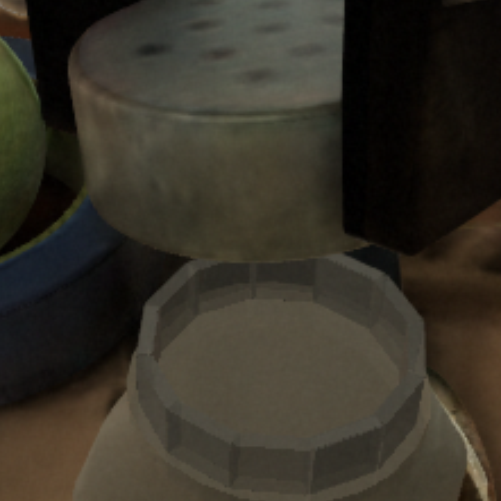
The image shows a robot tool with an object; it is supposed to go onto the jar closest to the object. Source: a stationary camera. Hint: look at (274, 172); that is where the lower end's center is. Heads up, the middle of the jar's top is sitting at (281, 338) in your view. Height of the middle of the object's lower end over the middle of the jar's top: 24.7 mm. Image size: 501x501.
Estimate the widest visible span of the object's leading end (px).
380 px
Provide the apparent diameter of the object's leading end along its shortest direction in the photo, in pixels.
172 px
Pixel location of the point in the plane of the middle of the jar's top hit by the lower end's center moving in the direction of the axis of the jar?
(264, 330)
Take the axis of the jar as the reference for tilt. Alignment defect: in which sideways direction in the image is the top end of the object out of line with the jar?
Left
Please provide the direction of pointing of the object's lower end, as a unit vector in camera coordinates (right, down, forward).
[0.13, 0.80, 0.58]
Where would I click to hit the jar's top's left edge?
(136, 329)
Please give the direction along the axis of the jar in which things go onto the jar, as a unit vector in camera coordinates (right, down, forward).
[0.05, 0.65, 0.76]
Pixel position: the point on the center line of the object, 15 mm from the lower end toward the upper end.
(265, 40)
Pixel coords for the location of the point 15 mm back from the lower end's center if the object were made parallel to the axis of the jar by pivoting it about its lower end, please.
(280, 56)
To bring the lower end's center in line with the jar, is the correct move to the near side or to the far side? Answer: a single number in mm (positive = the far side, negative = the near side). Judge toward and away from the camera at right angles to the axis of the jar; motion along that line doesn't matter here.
-1.1
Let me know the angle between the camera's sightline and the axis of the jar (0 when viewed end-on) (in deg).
44°
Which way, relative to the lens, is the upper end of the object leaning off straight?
Away from the lens
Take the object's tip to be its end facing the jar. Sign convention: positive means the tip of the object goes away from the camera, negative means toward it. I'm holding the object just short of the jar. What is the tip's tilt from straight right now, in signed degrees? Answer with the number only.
-12
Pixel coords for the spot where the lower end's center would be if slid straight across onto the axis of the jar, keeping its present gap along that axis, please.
(292, 180)
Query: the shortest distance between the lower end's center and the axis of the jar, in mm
2.3 mm
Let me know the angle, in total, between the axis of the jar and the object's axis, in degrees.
14°
